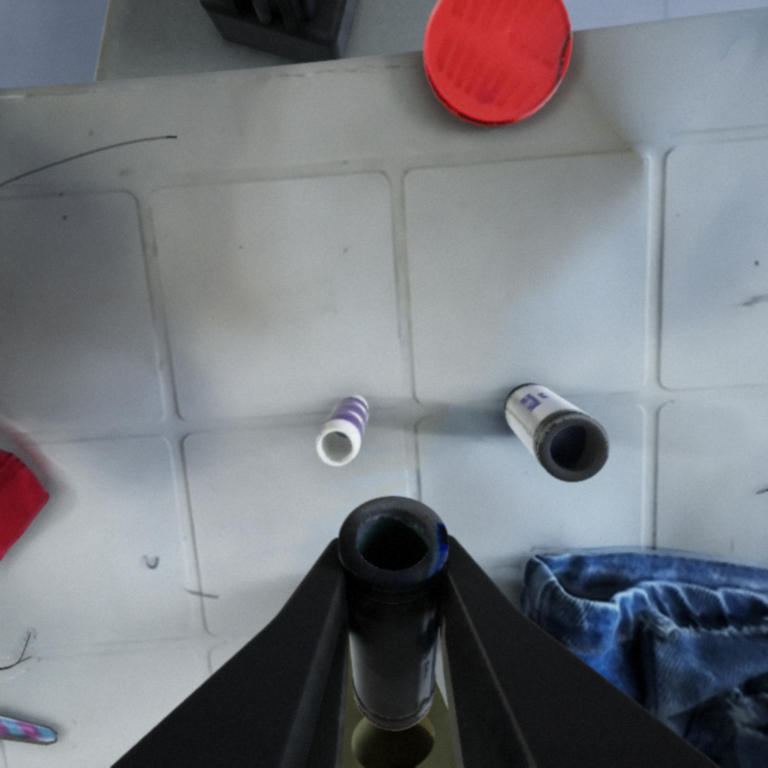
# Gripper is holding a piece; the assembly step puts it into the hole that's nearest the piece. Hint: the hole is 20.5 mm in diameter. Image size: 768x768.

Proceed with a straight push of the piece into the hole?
No. Swing the piece's tail end 3° to the left and 28° away from the viewer, pivoting on its leading end. Shift the piece 1.8 mm to the left. Then slide it straight in.
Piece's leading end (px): [394, 685]
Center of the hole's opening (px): [393, 737]
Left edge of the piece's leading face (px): [353, 690]
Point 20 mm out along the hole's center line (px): [384, 664]
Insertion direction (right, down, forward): [0.11, 0.98, 0.16]
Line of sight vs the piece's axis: 24°
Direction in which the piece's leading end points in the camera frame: [0.01, 0.80, 0.60]
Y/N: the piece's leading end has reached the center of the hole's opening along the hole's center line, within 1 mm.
No
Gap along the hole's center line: 13.7 mm
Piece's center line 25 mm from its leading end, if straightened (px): [382, 590]
